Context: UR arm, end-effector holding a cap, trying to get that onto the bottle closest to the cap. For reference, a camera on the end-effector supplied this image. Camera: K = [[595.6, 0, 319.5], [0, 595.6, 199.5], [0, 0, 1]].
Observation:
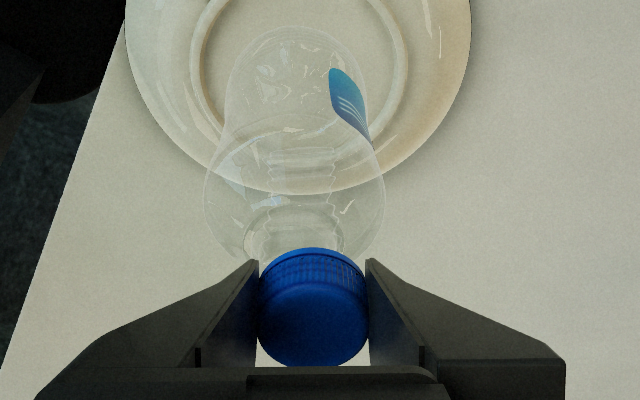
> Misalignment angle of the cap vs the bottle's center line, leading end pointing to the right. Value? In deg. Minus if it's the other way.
0

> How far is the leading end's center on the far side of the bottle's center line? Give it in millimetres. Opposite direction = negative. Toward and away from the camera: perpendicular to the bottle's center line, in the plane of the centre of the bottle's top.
0

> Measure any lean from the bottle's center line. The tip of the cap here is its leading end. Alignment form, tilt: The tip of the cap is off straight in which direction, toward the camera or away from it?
The tip is off straight by 4° away from the camera.

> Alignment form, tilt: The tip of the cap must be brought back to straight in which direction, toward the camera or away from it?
The tip must be brought back 4° toward the camera.
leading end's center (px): (312, 292)
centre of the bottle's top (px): (293, 282)
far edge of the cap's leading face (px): (311, 333)
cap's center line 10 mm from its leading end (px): (312, 315)
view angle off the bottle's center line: 43°
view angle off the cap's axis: 39°
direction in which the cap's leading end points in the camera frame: [-0.03, -0.51, 0.86]
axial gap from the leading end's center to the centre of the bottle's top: 4 mm
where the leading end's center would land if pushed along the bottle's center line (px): (311, 282)
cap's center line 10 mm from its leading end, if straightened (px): (312, 317)
